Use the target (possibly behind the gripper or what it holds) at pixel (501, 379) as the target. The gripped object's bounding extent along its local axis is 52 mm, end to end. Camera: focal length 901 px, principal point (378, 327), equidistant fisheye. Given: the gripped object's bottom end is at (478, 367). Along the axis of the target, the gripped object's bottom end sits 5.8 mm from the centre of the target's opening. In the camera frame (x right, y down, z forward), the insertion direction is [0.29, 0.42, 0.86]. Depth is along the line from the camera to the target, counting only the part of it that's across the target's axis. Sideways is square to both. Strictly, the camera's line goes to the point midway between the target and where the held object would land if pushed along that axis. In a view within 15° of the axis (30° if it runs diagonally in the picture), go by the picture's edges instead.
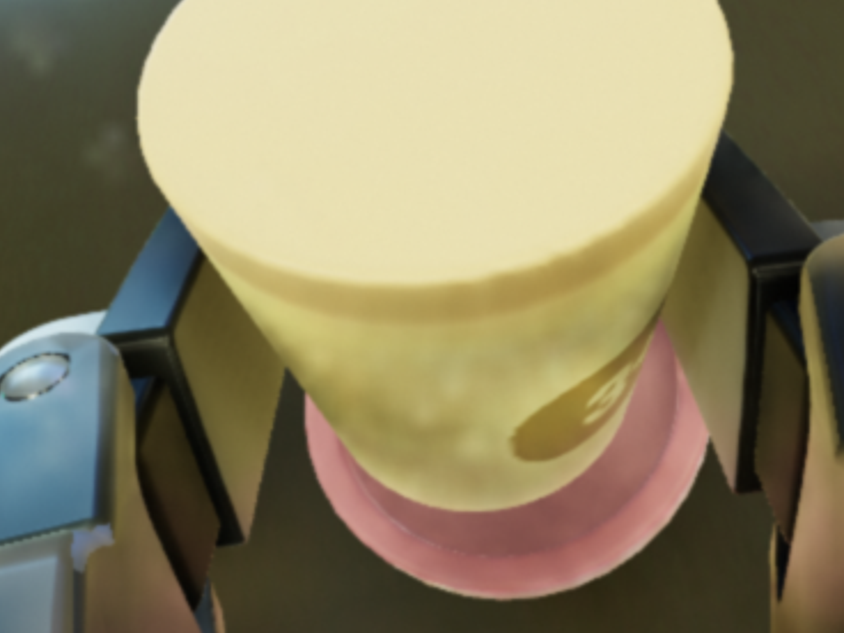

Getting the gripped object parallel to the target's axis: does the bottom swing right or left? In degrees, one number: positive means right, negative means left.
9

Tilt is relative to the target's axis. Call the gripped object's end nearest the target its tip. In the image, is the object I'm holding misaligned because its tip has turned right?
No

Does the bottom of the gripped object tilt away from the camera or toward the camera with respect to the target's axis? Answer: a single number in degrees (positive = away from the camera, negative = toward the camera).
-3

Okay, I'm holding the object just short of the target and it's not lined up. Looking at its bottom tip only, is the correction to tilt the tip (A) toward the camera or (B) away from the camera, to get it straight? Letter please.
B

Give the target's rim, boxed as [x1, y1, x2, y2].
[335, 225, 680, 557]

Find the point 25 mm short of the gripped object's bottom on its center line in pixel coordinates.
(459, 245)

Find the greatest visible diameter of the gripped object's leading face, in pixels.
306

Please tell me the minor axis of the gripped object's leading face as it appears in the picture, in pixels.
267

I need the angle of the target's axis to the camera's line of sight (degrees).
24

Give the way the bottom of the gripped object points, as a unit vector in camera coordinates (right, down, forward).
[0.17, 0.52, 0.84]

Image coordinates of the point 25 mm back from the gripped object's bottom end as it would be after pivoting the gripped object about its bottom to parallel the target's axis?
(428, 270)

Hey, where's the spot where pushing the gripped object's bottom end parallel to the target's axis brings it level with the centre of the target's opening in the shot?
(487, 385)
